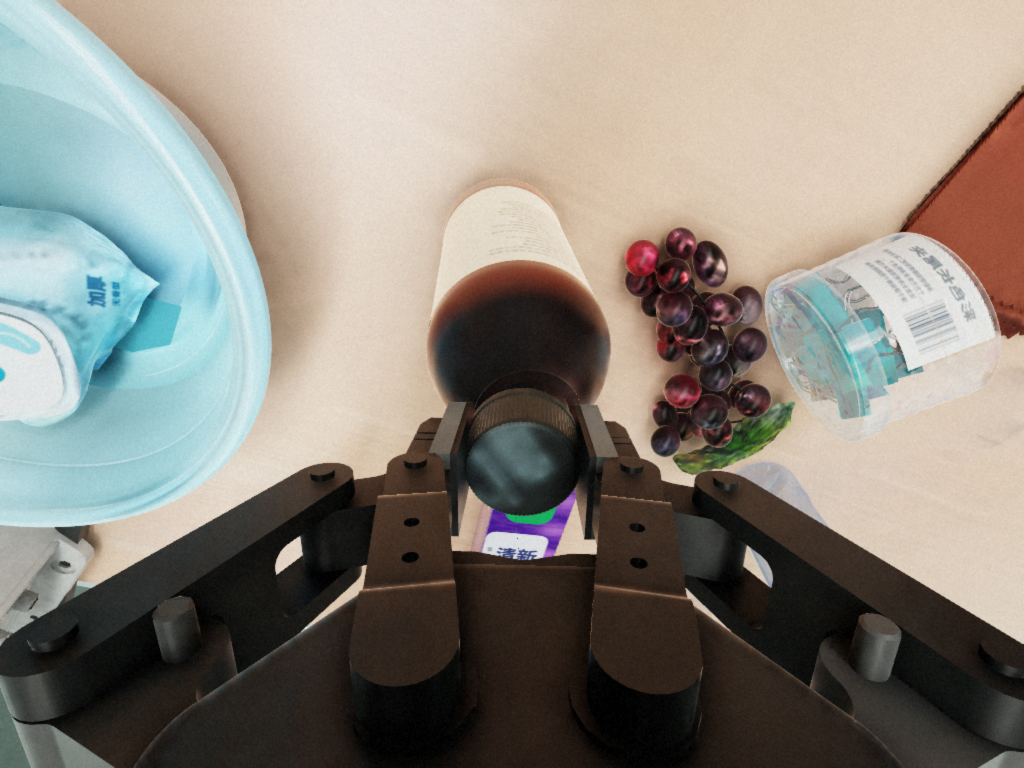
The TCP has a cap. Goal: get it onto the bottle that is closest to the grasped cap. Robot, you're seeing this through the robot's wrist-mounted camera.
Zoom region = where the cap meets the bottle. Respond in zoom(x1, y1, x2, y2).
zoom(450, 300, 660, 510)
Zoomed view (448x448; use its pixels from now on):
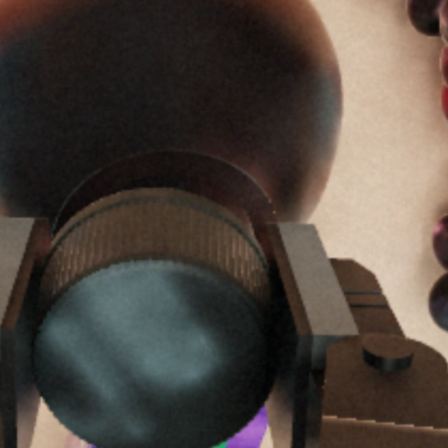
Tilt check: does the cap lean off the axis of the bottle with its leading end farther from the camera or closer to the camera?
farther
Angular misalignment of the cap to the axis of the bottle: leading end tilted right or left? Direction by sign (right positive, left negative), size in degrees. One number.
4
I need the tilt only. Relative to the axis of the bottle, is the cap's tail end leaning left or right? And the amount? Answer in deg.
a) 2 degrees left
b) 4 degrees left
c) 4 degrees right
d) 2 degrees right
b
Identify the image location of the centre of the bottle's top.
[165, 248]
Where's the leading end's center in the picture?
[155, 290]
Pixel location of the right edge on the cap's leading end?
[270, 279]
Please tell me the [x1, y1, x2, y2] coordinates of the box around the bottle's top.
[51, 152, 279, 335]
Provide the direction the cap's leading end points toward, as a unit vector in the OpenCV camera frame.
[0.02, -0.43, 0.90]
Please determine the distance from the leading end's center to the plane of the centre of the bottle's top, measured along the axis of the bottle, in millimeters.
9.1
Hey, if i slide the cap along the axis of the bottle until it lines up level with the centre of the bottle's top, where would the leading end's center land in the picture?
[149, 249]
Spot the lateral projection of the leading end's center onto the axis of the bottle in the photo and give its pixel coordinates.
[171, 290]
